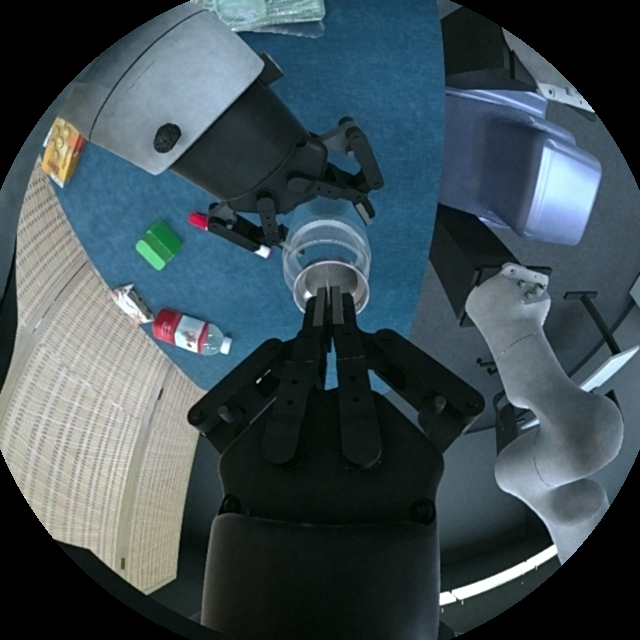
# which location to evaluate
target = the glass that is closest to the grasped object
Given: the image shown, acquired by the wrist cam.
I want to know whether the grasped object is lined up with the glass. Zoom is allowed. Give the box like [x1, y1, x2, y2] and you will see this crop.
[230, 210, 390, 370]
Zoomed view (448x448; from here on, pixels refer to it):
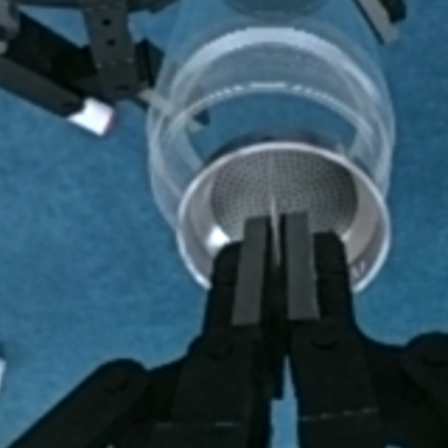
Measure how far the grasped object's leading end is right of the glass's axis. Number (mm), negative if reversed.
4
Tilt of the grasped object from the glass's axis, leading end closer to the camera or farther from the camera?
Farther
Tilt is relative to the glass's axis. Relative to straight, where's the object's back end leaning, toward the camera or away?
It's leaning toward the camera.
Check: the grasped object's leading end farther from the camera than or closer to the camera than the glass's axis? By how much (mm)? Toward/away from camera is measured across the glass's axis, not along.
2 mm farther
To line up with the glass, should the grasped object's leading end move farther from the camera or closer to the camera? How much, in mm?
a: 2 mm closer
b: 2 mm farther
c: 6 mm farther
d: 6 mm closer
a
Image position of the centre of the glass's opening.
(269, 185)
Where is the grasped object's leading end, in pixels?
(284, 202)
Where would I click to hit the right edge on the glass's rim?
(377, 188)
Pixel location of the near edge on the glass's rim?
(270, 91)
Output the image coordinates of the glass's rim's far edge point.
(268, 262)
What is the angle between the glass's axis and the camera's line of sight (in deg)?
38
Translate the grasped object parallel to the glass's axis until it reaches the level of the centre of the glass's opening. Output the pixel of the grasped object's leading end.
(284, 192)
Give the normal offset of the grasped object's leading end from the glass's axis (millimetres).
4
